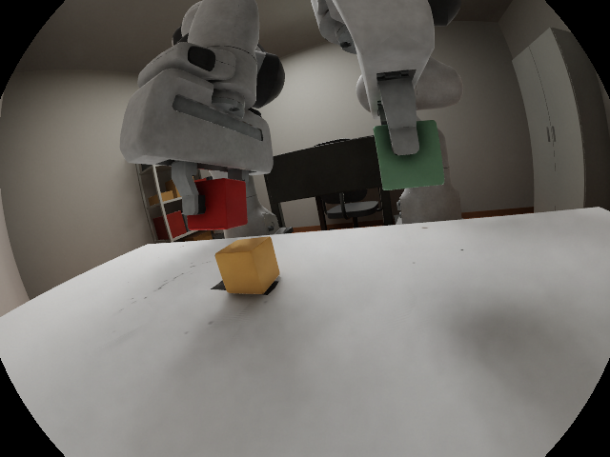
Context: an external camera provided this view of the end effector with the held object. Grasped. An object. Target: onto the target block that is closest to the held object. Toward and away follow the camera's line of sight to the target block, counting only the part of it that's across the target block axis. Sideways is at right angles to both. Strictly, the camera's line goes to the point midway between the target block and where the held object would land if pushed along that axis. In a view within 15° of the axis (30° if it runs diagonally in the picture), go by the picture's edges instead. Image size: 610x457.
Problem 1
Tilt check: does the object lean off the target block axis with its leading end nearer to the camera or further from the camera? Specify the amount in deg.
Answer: 3.4° nearer
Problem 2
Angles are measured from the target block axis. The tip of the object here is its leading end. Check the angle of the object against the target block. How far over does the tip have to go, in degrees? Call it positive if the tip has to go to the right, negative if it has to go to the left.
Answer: +10.5°
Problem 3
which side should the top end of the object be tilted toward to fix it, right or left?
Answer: left
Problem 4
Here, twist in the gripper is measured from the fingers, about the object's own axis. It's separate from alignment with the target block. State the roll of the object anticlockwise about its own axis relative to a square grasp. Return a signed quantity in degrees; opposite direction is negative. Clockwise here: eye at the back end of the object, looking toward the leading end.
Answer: +10.0
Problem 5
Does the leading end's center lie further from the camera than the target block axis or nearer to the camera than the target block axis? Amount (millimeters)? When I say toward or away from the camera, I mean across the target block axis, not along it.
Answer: Hard to tell from this view: probably between 8.0 mm nearer and 11.0 mm further. A closer look or another angle would help.
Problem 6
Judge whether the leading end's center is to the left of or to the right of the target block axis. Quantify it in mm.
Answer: 20.0 mm left
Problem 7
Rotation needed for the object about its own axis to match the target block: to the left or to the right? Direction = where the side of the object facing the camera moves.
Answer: Left
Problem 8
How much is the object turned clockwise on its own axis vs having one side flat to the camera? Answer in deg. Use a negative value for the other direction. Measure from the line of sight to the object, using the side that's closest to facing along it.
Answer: +32.4
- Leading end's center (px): (218, 227)
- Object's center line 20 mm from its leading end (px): (217, 207)
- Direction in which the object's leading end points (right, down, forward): [0.04, 0.99, 0.12]
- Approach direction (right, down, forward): [0.19, 0.95, 0.23]
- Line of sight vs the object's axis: 84.9°
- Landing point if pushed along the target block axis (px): (225, 249)
